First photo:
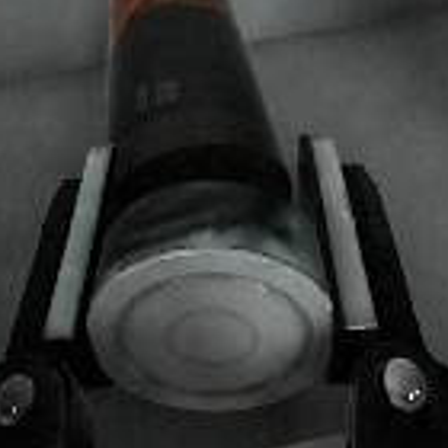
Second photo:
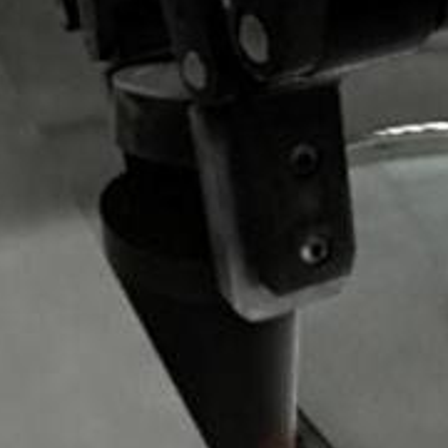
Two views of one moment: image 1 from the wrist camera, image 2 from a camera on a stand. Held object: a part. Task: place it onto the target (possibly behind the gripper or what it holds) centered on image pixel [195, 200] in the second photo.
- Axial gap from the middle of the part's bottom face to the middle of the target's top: 13.5 mm
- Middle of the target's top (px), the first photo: [200, 210]
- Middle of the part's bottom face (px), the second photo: [214, 139]
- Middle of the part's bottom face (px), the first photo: [212, 263]
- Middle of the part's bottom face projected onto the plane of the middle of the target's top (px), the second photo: [216, 197]
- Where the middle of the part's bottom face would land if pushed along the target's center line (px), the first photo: [202, 197]
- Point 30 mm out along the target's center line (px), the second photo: [189, 64]
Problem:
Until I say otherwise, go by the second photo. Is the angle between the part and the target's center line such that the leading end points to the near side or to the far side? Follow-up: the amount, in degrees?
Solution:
Near side, 11 deg
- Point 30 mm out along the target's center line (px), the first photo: [226, 383]
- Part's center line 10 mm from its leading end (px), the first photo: [212, 320]
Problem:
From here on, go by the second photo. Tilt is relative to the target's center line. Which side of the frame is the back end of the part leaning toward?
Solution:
Right
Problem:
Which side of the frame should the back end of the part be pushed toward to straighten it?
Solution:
Left
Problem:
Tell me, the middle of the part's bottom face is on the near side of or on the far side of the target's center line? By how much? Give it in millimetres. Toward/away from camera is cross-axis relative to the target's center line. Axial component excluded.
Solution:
Far side, 1.2 mm
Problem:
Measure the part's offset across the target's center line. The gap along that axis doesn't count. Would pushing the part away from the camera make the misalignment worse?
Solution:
Yes
